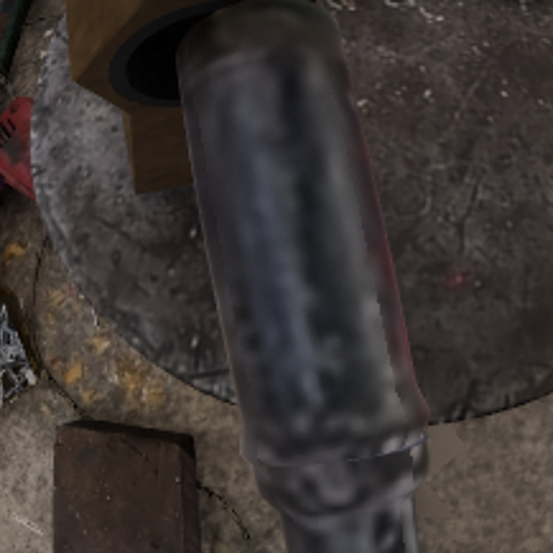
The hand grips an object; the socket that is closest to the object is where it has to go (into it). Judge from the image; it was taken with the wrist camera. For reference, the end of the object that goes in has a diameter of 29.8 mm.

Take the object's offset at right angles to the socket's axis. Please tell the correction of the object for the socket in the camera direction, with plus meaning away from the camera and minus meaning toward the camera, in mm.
+2.4 mm
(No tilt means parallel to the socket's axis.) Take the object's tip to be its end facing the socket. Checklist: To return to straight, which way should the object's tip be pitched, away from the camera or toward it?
The tip should be pitched 2° toward the camera.
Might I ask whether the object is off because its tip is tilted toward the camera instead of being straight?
No
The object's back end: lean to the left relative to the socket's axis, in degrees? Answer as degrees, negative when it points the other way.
1
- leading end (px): [257, 46]
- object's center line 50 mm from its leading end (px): [310, 299]
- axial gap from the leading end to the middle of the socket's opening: 1.2 mm
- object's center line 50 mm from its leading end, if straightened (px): [315, 299]
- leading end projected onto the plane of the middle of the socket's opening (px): [256, 41]
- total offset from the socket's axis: 9.4 mm
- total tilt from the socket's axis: 3°
